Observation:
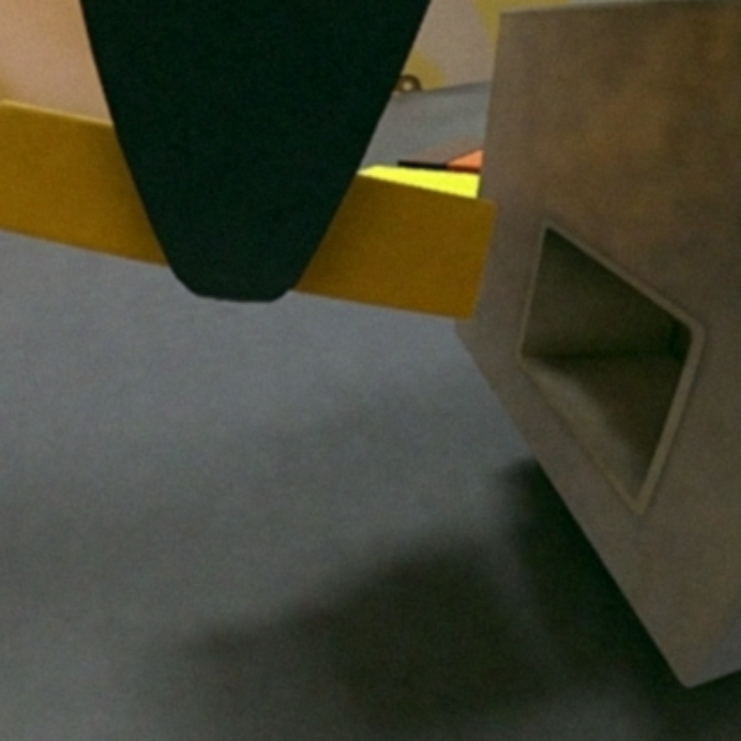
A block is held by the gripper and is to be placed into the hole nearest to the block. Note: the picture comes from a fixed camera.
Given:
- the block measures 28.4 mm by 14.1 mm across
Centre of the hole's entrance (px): [588, 347]
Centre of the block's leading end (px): [450, 247]
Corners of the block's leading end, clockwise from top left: [431, 190], [500, 202], [474, 322], [412, 278]
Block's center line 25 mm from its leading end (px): [265, 211]
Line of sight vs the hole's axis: 60°
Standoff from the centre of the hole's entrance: 11.2 mm
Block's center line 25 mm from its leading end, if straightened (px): [262, 235]
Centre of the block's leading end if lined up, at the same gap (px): [498, 348]
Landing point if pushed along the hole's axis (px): [525, 250]
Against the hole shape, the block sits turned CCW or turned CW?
CCW
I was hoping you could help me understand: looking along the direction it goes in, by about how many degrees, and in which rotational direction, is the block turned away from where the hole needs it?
11° counterclockwise
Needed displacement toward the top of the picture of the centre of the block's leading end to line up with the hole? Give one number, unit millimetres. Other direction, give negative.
-11.9
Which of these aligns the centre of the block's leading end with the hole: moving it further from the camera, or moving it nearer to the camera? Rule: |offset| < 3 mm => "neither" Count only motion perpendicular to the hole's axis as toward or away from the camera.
Nearer
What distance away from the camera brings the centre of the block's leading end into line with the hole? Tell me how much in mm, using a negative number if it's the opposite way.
-18.5
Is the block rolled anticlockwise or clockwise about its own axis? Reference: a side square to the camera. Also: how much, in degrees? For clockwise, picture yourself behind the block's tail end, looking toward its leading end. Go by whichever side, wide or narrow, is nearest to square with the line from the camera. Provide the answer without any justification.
Clockwise, 4°
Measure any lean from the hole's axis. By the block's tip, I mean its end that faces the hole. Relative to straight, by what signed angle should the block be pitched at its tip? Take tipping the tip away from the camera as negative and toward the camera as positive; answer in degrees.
+2°
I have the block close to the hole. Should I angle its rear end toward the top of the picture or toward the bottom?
Bottom
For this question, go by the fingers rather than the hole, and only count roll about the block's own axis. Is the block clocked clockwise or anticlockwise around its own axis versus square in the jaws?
Anticlockwise
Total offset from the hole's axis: 22.0 mm
